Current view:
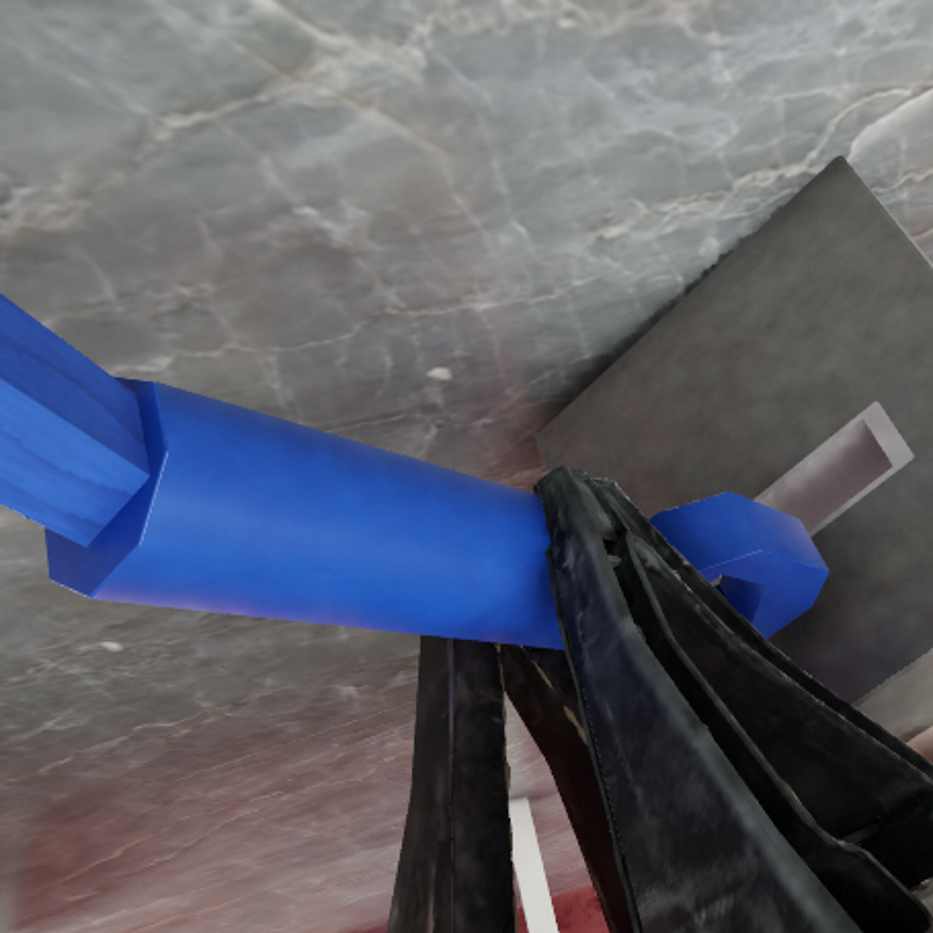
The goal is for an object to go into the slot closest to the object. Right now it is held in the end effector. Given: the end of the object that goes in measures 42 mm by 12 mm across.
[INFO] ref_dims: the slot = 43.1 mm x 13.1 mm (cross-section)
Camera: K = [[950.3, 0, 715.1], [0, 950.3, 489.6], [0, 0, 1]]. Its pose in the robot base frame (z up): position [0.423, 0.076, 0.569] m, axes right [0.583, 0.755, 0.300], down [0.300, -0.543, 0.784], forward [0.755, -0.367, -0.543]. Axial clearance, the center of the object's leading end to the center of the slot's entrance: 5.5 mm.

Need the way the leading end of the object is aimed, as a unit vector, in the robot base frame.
[0.99, -0.01, -0.12]
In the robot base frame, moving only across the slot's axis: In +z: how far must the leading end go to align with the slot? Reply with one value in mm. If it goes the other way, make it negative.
-18.0
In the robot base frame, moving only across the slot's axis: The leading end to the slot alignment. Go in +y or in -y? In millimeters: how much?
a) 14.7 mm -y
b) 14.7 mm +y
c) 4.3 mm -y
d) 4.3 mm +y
b
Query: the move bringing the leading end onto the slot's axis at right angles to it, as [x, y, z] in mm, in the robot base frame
[0.0, 14.7, -18.0]
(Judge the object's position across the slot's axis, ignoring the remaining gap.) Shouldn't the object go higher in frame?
Yes
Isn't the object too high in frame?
No
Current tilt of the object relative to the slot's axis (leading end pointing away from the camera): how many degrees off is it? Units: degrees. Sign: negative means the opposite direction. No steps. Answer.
6
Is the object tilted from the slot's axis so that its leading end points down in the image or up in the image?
Up
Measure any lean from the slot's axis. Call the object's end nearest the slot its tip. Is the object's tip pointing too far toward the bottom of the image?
No
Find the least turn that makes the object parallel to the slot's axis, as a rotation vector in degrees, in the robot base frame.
[0, -7, 1]
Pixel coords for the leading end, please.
(751,614)
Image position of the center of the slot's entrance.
(794,507)
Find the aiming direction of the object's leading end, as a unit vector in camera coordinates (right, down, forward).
[0.53, 0.21, 0.82]
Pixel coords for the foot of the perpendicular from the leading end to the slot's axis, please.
(779,499)
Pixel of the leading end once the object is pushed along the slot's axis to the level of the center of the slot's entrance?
(766,620)
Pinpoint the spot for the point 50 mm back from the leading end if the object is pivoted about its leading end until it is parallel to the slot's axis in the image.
(570,548)
